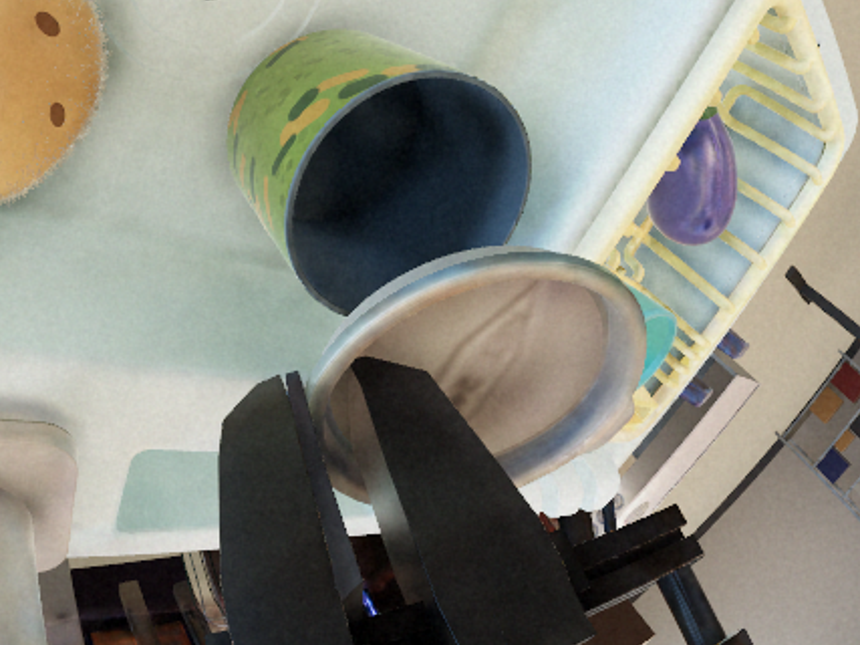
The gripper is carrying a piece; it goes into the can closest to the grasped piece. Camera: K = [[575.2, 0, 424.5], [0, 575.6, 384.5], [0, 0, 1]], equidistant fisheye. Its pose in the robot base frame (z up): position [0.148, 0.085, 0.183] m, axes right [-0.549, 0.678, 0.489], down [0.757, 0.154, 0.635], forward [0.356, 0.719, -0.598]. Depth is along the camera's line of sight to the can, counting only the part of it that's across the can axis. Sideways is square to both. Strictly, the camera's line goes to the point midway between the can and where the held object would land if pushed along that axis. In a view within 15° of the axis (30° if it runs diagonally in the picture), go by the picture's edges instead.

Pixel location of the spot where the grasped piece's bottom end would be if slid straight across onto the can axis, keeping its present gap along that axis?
(528, 302)
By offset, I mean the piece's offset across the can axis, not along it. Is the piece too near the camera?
No
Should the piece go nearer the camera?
Yes
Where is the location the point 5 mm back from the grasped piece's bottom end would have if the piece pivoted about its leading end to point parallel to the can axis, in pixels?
(487, 393)
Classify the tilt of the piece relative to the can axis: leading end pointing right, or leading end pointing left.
Right
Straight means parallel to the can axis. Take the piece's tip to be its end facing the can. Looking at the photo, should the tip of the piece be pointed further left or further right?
It should be pointed further left.
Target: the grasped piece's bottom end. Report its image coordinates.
(472, 375)
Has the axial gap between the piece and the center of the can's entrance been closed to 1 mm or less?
No
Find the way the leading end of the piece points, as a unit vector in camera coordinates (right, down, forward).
[-0.27, -0.72, 0.63]
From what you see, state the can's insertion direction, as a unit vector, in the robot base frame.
[0.00, 0.00, -1.00]
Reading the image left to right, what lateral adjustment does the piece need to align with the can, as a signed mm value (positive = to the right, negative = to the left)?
+16.6 mm
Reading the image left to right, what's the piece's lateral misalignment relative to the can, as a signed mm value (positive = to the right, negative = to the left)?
-16.6 mm
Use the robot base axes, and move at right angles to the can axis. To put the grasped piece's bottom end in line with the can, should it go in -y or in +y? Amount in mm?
+y, 0.3 mm
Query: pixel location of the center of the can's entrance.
(420, 206)
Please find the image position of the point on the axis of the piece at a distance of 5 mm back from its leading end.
(481, 395)
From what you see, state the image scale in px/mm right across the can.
4.4
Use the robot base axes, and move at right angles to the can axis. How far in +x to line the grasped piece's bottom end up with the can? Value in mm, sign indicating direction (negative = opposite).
-17.2
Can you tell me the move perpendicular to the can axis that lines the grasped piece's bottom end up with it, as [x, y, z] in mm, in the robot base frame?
[-17.2, 0.3, 0.0]
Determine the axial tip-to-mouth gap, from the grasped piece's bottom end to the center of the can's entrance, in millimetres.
39.6 mm
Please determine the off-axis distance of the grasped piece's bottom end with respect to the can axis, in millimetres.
17.2 mm
